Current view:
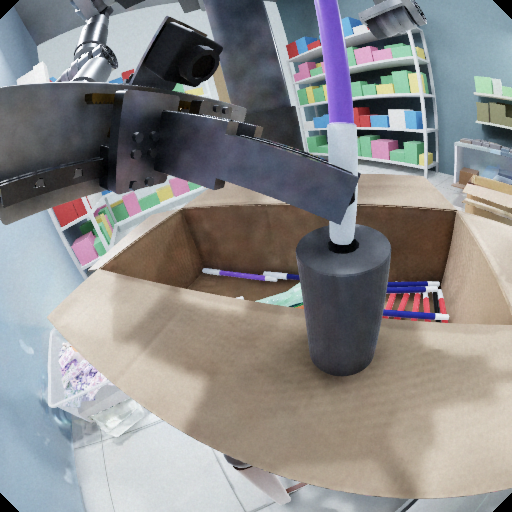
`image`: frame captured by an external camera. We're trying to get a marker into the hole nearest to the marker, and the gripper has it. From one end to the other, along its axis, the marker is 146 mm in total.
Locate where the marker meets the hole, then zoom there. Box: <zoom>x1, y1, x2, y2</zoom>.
<zoom>310, 180, 410, 280</zoom>
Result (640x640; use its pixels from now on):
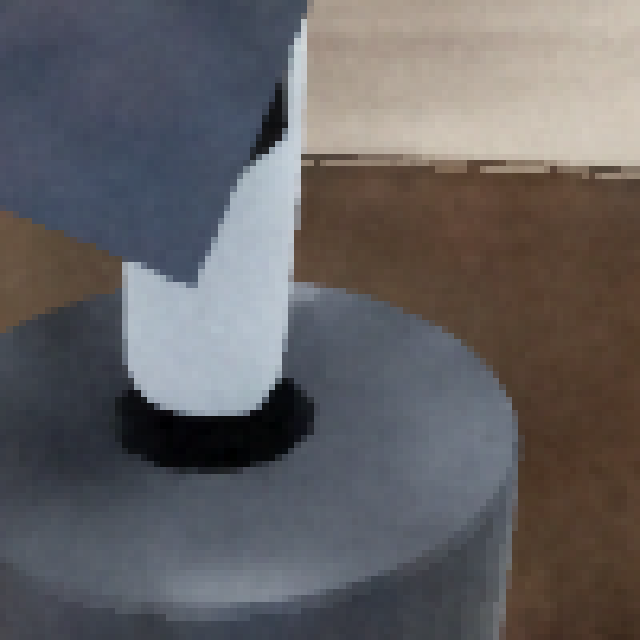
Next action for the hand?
Swing the marker's top 6° left and 10° towards the camera, pivoting on its leading end. Then push it straight in.
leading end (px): [202, 392]
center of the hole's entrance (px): [212, 414]
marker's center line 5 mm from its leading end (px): [206, 306]
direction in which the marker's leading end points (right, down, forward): [0.07, 0.92, 0.39]
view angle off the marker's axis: 70°
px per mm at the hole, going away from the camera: 9.3
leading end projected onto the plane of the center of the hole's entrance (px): [203, 409]
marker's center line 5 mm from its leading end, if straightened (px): [197, 312]
